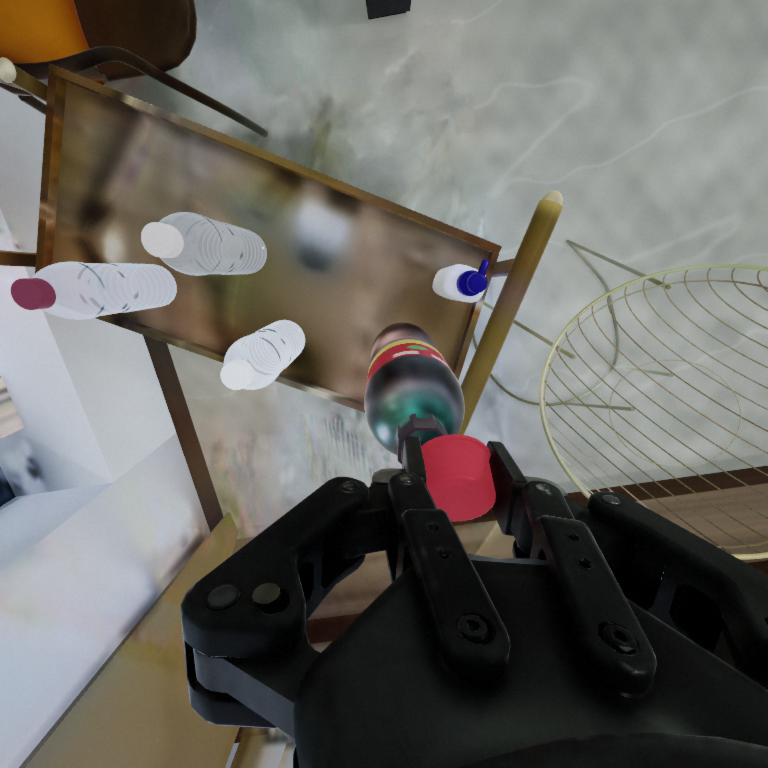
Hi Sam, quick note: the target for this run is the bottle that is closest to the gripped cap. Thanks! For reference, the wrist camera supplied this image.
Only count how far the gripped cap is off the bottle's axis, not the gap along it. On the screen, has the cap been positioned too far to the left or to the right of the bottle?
It has been positioned too far to the right.
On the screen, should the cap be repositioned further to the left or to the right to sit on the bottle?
It should be repositioned further to the left.
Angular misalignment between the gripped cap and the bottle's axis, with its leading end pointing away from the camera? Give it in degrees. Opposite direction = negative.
-20
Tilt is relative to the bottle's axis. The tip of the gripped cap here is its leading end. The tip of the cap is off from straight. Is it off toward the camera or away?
toward
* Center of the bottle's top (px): (423, 451)
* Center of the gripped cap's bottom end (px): (452, 460)
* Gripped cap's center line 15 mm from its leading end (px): (455, 489)
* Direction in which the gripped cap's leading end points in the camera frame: [0.05, -0.63, 0.78]
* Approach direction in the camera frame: [-0.01, -0.29, 0.96]
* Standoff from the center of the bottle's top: 12 mm
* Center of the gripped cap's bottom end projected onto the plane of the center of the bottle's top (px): (447, 447)
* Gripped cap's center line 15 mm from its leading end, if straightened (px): (459, 478)
